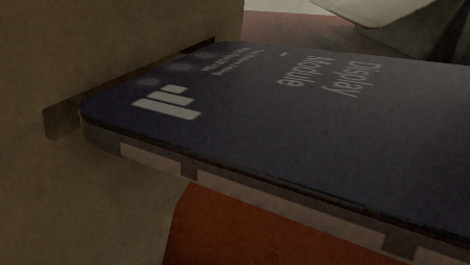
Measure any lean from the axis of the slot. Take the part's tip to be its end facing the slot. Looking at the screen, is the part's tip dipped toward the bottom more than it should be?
Yes
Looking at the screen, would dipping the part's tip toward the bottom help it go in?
No
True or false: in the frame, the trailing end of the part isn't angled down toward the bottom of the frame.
True
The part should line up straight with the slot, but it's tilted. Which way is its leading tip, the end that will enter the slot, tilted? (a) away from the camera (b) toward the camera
a
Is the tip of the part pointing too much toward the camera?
No
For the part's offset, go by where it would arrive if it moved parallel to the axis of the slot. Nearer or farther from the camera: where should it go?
nearer
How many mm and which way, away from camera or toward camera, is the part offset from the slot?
2.4 mm away from the camera.
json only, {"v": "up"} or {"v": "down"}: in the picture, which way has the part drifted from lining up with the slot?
{"v": "up"}
